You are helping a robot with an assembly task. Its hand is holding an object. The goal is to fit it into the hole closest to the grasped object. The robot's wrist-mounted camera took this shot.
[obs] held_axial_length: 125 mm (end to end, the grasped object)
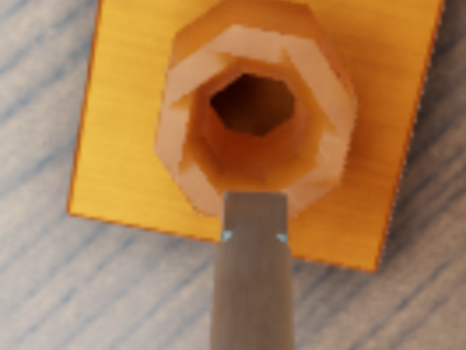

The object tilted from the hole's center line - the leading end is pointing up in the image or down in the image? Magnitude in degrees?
6 degrees up
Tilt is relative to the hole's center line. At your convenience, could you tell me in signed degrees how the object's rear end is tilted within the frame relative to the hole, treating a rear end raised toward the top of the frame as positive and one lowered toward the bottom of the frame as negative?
-6°
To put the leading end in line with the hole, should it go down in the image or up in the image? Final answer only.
Up
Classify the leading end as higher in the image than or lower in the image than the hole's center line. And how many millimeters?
7.2 mm lower
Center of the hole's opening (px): (254, 129)
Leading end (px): (254, 213)
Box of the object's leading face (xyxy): [225, 186, 283, 240]
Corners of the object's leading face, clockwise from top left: (228, 186), (283, 188), (280, 240), (225, 238)
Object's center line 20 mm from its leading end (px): (252, 277)
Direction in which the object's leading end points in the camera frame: [0.05, -0.56, 0.83]
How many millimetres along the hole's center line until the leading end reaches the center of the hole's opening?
Can't tell exactly when looking along the axis: roughly 7 to 31 mm. A side view would help.
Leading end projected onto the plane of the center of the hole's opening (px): (253, 182)
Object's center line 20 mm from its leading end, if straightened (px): (255, 260)
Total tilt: 6 degrees
